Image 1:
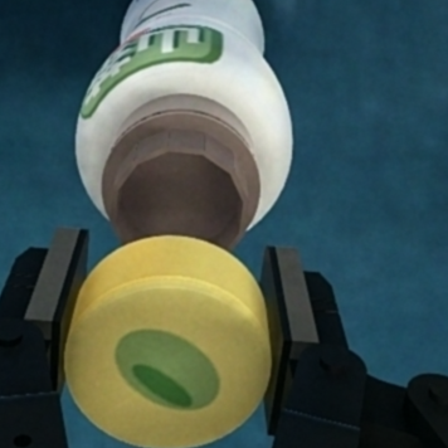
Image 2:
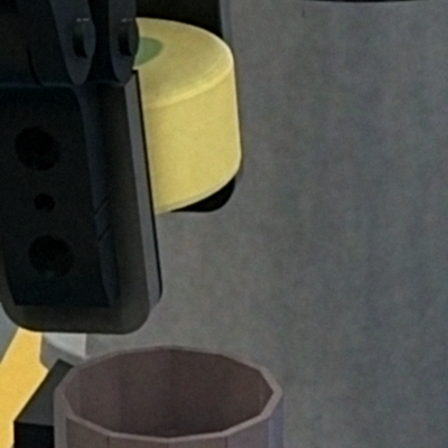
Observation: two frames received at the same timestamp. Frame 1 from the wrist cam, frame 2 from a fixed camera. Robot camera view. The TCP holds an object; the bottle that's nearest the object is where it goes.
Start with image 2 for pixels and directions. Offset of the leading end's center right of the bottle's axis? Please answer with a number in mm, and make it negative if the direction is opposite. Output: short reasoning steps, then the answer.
Leading end at (105,174), bottle at (168,392)
Gap along the axis ≈ 34.5 mm
Pushed straight on, it lands at (109,386)
Its miss has a component of 59.7 px left
Scale that way ≈ 6.64 px/mm
Offset = 59.7 / 6.64 = 9.0 mm
Answer: -9.0

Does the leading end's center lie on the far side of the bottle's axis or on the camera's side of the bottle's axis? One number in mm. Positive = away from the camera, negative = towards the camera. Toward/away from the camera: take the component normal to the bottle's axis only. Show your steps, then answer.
Image 2: leading end at (105,174), bottle at (168,392)
Image 1: leading end at (171,316), bottle at (178,211)
Let g be the gap along the axis, d the offset away from image 2's camera, and s the offset to the right in image 2
s ≈ -9.0 mm
In image 2 it looks 32.1 mm out along the axis: 0.9 g + 0.43 d = 32.1
In image 1 it looks 0.1 mm across the axis (right is positive): -0.97 d - 0.26 s = 0.1
Solving: g = 34.6 mm, d = 2.3 mm
Answer: 2.3

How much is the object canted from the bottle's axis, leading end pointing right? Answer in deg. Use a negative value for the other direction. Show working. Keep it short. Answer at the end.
Leading end at (105,174)
10 mm back along its center line: (98,110)
If it were straight, that would be at (103,110)
The difference has a component of 5.2 px left
At about 6.92 px/mm, that's 5.2 / 6.92 = 0.8 mm
Its tail end leans asin(0.8 / 10) = 5° that way, so its leading end points right
Answer: 5
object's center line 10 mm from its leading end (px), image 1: (169,345)
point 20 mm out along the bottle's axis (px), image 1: (176,247)
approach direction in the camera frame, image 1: [-0.03, -0.28, 0.96]
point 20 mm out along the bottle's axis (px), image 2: (167,270)
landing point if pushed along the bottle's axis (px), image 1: (176,246)
